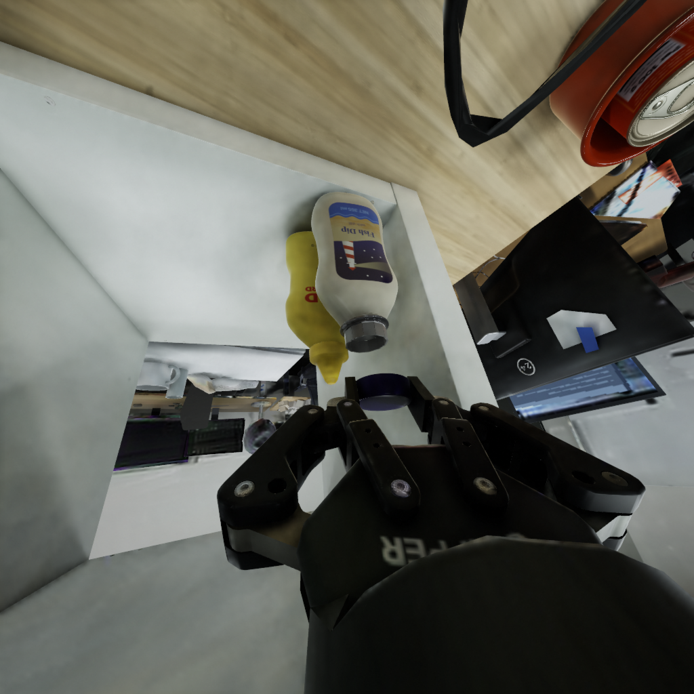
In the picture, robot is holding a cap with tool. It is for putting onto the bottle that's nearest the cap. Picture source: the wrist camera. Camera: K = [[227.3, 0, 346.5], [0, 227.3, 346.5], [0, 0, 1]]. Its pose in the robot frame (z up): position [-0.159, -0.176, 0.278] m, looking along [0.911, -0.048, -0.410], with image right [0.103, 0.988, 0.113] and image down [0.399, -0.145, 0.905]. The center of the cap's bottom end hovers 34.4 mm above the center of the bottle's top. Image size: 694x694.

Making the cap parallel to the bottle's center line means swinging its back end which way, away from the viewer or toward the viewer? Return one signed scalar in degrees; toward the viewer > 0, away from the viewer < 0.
-7
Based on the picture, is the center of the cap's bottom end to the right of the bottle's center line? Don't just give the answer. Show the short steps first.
Leading end at [380, 384], bottle at [366, 344]
Gap along the axis ≈ 34.4 mm
Pushed straight on, it lands at [373, 341]
Its miss has a component of 6.8 px to the right
Scale that way ≈ 1.27 px/mm
Offset = 6.8 / 1.27 = 5.4 mm
Answer: yes
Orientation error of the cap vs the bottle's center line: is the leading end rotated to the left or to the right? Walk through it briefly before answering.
Leading end at [380, 384]
10 mm back along its center line: [382, 397]
If it were straight, that would be at [383, 398]
The difference has a component of 1.0 px to the left
At about 1.43 px/mm, that's 1.0 / 1.43 = 0.7 mm
Its back end leans asin(0.7 / 10) = 4° that way, so its leading end points to the right
Answer: right
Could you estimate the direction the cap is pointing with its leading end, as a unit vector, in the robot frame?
[0.12, 0.08, -0.99]
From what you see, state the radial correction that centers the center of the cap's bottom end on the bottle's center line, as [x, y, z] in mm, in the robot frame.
[3.0, -5.2, 0.0]
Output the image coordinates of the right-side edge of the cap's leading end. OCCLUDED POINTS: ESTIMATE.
[409, 381]
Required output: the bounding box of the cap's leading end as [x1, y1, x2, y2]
[353, 372, 409, 393]
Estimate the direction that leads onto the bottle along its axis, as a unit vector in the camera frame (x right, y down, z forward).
[-0.11, -0.91, 0.41]
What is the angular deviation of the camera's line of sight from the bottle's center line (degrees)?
66
